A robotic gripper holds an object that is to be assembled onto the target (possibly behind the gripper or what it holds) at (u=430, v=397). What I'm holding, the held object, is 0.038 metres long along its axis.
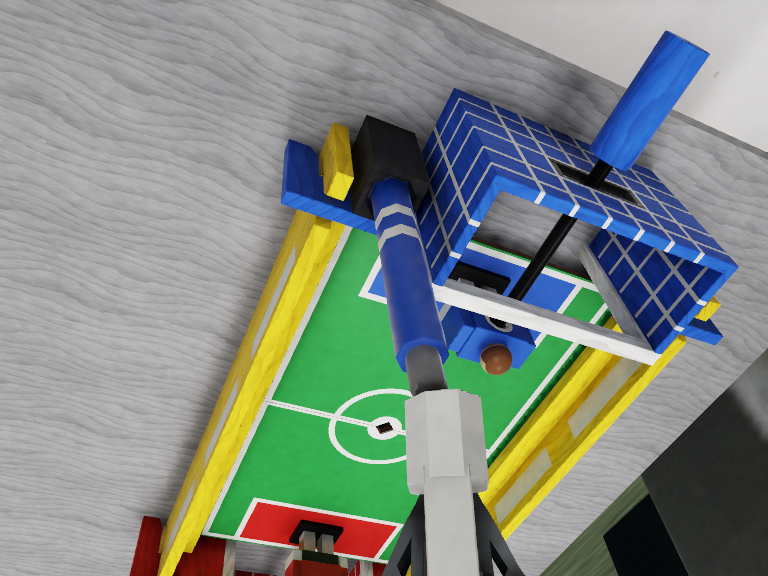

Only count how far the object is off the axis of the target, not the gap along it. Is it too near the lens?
Yes
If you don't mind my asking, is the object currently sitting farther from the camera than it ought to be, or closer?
closer
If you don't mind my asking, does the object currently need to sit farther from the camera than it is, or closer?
farther
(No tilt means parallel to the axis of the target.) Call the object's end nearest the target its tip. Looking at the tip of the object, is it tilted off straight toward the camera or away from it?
Toward
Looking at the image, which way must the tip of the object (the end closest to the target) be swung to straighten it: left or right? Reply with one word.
left
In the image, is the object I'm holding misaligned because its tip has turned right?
Yes
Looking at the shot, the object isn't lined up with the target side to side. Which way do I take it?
Left
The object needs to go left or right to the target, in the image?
Left
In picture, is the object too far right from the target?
Yes
